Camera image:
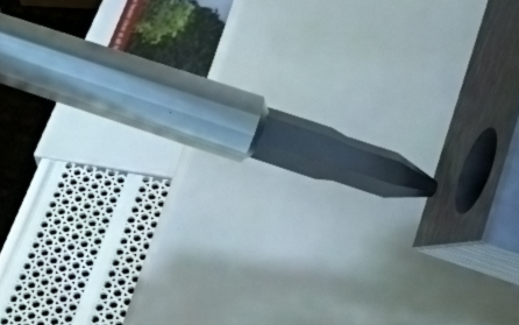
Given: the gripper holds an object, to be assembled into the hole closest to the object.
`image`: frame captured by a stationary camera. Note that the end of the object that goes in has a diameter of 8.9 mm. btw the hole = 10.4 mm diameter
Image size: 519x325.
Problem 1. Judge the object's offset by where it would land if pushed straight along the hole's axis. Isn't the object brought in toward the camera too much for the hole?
No

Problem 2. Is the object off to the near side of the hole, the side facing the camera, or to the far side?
far

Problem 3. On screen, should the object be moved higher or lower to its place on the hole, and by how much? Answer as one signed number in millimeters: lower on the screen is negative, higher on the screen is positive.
+4 mm
